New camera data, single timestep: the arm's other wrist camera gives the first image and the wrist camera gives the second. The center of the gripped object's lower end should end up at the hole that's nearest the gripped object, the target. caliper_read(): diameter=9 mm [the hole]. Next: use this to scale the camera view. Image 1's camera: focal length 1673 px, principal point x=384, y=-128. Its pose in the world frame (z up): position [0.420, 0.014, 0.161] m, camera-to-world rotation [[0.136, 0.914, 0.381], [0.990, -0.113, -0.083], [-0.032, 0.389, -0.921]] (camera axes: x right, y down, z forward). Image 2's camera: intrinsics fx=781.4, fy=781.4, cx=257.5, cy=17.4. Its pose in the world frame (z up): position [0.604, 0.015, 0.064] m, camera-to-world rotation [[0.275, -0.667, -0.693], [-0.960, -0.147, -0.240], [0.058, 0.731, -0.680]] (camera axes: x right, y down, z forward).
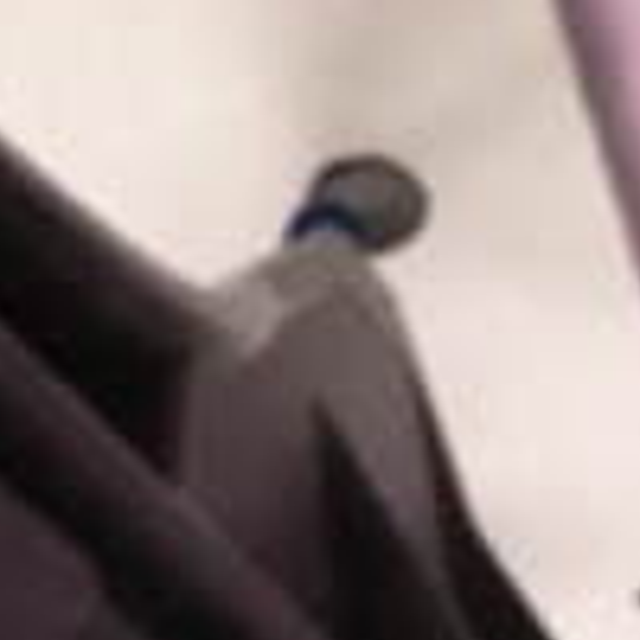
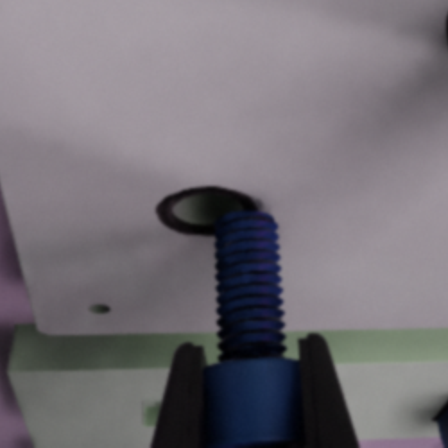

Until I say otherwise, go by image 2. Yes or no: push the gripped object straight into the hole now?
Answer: No. Tilt the gripped object's rear end 9 degrees toward the camera, pivoting on its leading end. Shift the gripped object 5 mm left. Then push it straight in.
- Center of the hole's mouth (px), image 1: x=366, y=206
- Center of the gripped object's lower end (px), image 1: x=324, y=234
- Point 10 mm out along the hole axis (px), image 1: x=362, y=264
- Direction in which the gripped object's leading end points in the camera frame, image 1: [0.10, -0.25, 0.96]
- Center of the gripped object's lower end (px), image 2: x=245, y=221
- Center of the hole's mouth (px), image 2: x=207, y=212
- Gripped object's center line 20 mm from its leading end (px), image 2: x=254, y=397
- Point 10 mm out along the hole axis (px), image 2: x=208, y=288
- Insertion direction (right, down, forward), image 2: [-0.06, -0.73, 0.68]
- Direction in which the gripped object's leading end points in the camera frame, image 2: [-0.06, -0.83, 0.55]
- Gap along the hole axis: 2 mm
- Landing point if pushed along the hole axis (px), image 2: x=245, y=208
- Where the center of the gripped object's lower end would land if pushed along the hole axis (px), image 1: x=326, y=224
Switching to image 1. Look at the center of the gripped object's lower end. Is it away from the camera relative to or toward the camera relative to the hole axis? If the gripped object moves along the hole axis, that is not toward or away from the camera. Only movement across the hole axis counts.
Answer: Away
